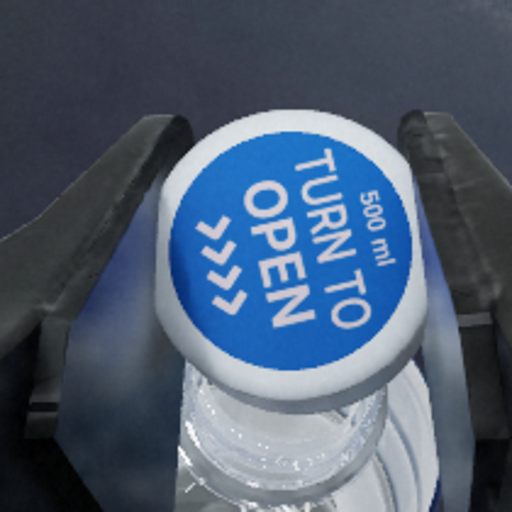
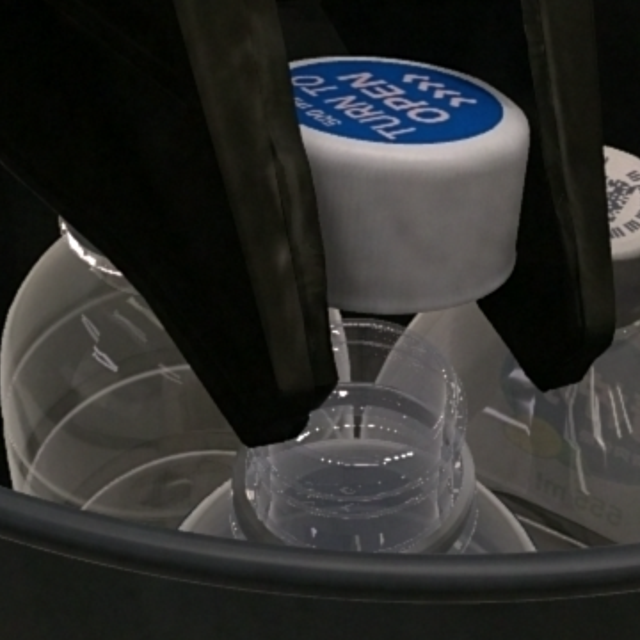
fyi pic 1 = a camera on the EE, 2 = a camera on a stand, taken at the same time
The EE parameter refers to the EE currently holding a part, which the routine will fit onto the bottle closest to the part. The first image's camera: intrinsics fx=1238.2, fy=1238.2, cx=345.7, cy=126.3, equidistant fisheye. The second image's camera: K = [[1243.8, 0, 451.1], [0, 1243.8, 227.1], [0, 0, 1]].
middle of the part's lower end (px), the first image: (300, 277)
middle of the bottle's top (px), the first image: (287, 360)
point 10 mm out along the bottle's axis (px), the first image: (293, 336)
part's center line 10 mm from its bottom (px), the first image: (294, 260)
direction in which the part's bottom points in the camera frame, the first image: [0.03, 0.29, 0.96]
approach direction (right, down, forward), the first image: [-0.12, 0.47, 0.88]
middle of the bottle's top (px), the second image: (357, 386)
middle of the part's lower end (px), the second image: (372, 243)
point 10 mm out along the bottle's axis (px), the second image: (358, 326)
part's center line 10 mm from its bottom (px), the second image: (379, 157)
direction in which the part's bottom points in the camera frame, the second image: [-0.11, 0.90, 0.43]
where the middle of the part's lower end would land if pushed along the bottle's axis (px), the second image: (367, 398)
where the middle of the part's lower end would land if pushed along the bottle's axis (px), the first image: (284, 343)
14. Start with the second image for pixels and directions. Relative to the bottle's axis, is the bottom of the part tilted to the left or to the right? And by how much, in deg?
left, 3.0°
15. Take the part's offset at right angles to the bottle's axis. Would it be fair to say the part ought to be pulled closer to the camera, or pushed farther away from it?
pushed
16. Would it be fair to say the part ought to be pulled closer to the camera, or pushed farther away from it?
pushed
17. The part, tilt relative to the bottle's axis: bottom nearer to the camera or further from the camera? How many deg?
nearer, 13.6°
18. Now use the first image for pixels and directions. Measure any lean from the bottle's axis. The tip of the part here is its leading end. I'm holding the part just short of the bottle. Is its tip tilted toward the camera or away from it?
Away from the camera.
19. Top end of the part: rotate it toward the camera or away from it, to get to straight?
Away
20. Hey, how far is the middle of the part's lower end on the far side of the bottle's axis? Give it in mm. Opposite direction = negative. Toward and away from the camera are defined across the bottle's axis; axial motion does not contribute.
2
